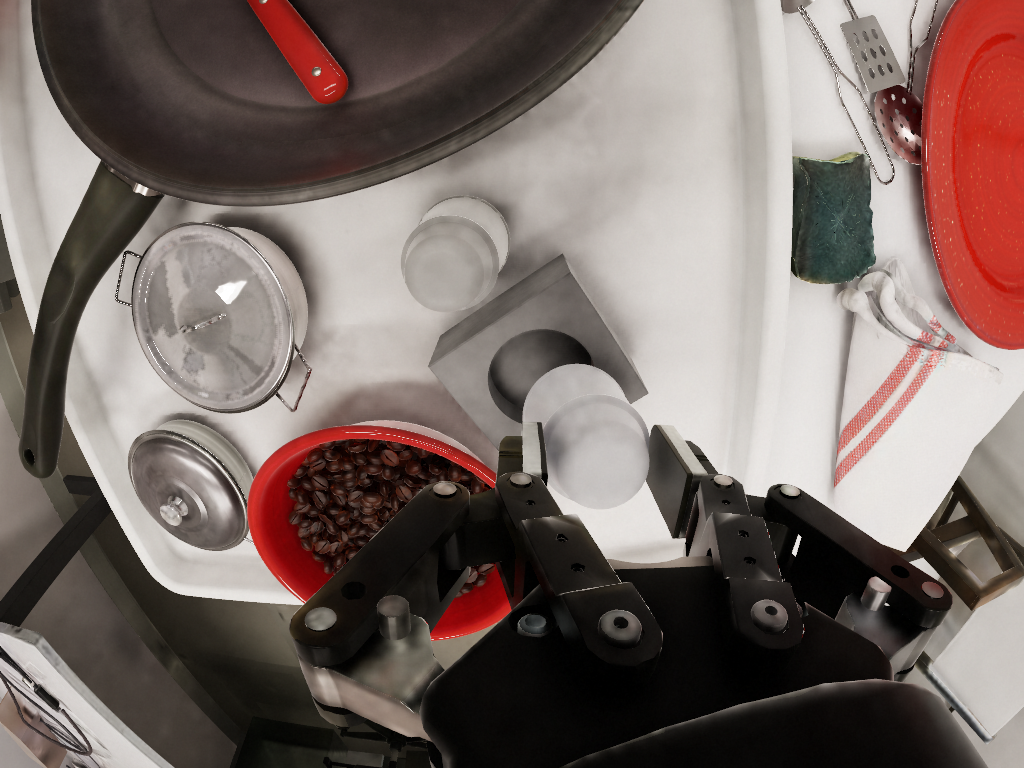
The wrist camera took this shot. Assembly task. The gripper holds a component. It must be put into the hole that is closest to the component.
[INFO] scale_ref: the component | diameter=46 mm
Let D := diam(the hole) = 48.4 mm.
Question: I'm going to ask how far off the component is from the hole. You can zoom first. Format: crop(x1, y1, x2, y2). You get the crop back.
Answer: crop(370, 290, 730, 650)
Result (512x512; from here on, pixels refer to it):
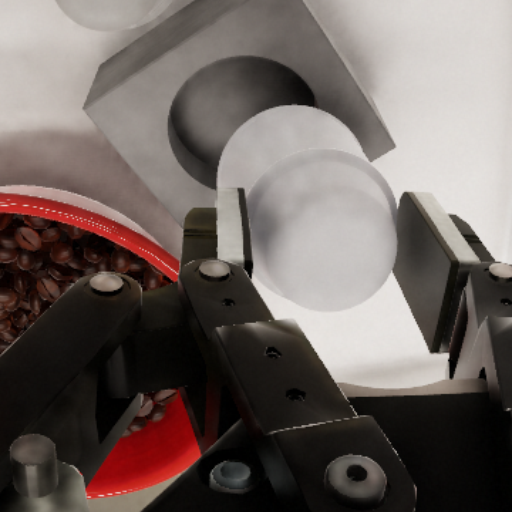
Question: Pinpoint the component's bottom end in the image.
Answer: (292, 179)
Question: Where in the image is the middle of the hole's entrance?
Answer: (244, 128)
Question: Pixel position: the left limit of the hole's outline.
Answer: (168, 140)
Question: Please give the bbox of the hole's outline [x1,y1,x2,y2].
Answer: [167, 55, 321, 194]
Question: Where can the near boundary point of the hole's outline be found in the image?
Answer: (232, 56)
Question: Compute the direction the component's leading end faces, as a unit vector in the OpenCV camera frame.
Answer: [-0.01, -0.17, 0.99]
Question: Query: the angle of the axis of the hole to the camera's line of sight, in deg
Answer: 25.5 deg
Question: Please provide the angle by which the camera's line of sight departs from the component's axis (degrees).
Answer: 15.6 deg
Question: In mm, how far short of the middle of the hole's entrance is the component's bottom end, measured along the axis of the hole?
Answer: 14 mm
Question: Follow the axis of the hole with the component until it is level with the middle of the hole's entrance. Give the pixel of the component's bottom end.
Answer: (288, 158)
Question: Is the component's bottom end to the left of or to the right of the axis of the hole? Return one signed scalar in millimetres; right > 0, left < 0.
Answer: +12
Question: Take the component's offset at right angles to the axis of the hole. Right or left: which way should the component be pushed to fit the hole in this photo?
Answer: It should be pushed to the left.
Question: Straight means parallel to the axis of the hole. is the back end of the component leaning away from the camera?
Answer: no
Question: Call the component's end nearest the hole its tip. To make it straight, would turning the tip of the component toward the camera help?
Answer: Yes
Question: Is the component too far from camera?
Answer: Yes
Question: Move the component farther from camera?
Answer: No
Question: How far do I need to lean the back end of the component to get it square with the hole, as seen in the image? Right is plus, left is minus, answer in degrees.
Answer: -4.2°
